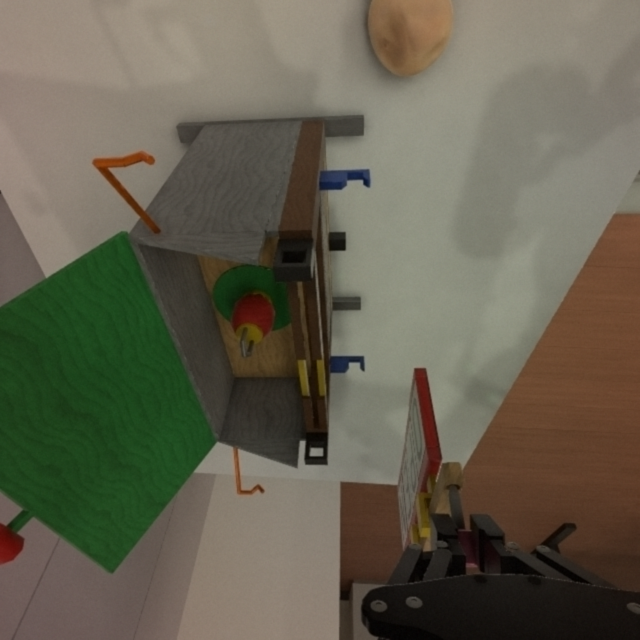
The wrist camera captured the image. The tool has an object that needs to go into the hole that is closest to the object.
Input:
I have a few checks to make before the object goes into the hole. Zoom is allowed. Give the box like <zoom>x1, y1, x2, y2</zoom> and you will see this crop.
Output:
<zoom>400, 470, 500, 570</zoom>
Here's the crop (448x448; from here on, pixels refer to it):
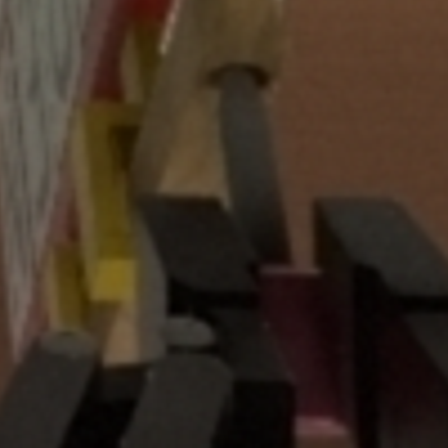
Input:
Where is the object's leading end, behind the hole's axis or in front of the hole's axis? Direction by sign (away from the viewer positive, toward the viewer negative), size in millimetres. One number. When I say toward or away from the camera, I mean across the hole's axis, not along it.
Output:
-3.6
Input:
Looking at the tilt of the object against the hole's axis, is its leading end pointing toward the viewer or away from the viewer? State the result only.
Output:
Toward
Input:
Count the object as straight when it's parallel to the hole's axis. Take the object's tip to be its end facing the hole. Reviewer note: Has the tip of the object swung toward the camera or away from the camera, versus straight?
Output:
The tip has swung 12° toward the camera.
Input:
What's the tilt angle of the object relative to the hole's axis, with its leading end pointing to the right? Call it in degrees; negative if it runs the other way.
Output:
+3
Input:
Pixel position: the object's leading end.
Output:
(236, 69)
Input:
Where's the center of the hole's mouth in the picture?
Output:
(237, 78)
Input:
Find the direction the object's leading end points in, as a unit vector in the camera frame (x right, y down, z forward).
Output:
[0.02, -0.83, 0.56]
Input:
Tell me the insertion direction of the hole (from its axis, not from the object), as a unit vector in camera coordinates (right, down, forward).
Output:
[0.04, -0.69, 0.72]
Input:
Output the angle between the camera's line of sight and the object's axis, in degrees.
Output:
78 degrees
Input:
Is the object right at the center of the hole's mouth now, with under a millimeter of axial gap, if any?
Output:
Yes
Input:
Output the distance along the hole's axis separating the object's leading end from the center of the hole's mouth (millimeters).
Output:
0.8 mm
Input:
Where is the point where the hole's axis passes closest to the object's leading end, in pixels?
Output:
(238, 85)
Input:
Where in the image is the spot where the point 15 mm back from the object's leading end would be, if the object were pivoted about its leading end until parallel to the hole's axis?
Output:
(265, 221)
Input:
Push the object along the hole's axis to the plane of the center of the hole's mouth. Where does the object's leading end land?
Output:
(234, 62)
